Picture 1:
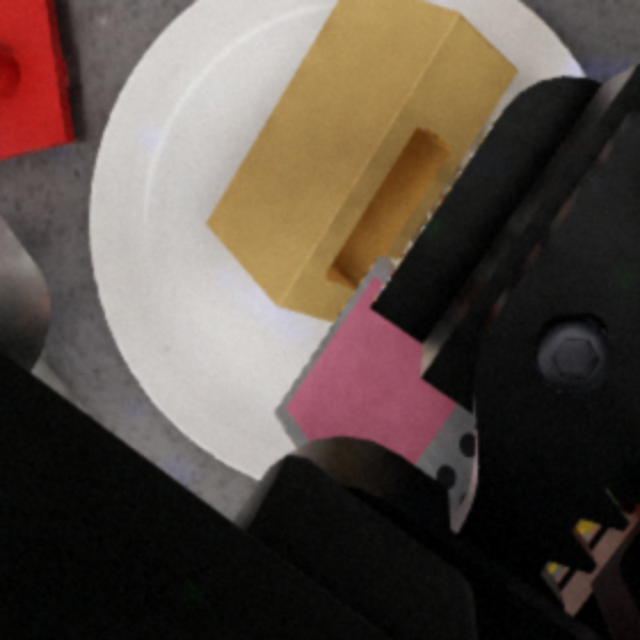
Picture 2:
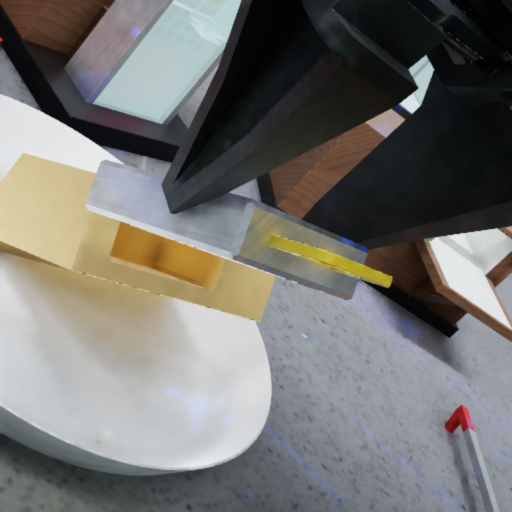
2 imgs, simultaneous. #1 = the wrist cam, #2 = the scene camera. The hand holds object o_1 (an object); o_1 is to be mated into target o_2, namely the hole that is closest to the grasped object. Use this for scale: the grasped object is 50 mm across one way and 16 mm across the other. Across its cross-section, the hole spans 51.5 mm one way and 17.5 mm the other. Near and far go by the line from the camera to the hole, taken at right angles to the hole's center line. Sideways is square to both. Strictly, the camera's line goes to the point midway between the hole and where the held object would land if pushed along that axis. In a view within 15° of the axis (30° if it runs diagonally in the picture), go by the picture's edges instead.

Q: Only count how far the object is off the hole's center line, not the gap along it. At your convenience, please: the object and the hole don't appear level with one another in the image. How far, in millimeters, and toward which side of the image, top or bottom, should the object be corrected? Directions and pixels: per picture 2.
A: Toward the bottom, 13.0 mm
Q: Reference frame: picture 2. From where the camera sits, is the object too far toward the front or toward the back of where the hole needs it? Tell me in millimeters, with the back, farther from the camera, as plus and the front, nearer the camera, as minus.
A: -32.2 mm
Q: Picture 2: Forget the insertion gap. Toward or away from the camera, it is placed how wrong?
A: Too much toward the camera
